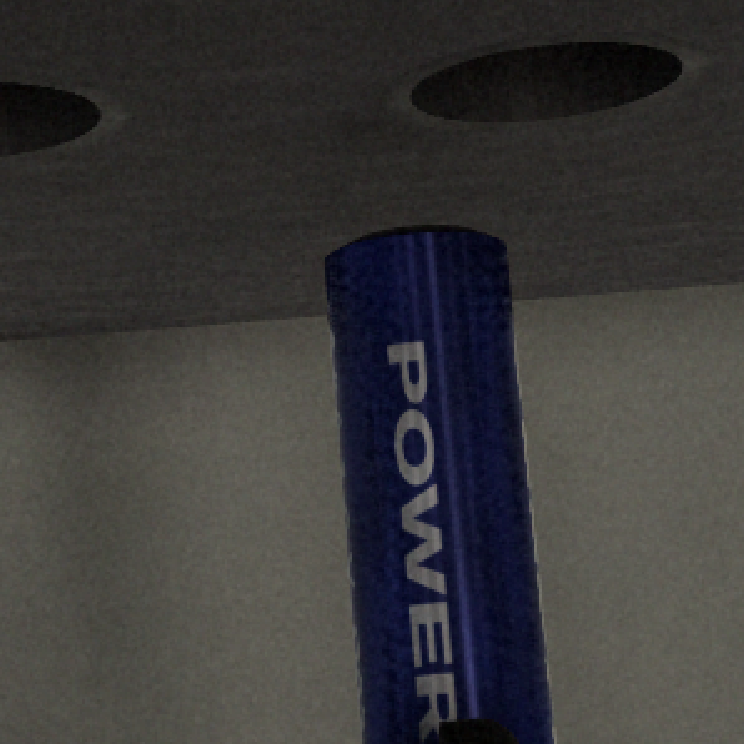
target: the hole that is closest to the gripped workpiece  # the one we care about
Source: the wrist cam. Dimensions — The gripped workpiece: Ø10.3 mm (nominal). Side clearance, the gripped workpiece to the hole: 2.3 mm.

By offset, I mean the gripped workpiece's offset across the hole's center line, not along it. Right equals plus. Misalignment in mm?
-8.2 mm
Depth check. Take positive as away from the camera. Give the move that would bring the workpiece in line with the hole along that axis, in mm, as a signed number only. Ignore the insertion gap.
-6.8
